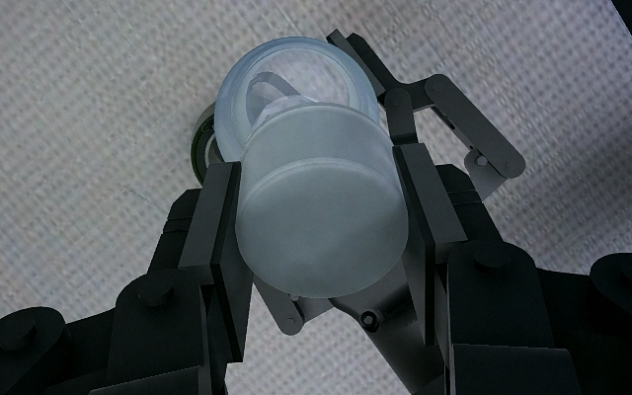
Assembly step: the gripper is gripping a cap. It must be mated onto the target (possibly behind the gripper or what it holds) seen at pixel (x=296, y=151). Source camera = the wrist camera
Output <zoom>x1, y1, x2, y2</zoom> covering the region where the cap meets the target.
<zoom>150, 20, 430, 300</zoom>
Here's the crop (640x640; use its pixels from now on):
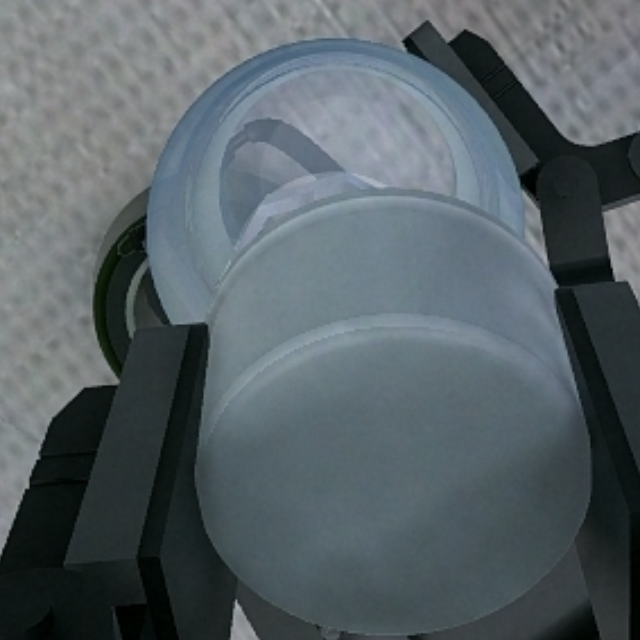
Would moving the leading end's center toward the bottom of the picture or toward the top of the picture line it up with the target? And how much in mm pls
0.0 mm
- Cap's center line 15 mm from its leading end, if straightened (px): (391,391)
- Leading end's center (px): (386,354)
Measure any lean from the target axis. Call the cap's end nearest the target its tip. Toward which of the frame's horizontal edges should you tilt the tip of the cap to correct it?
Toward the bottom edge
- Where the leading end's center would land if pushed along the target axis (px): (378,300)
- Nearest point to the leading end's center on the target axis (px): (331,354)
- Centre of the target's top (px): (334,299)
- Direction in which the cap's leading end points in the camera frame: [-0.03, -0.56, 0.83]
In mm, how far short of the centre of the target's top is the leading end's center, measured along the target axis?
Hard to tell from nearly end-on: probably 17 to 33 mm. A look from the side would help.
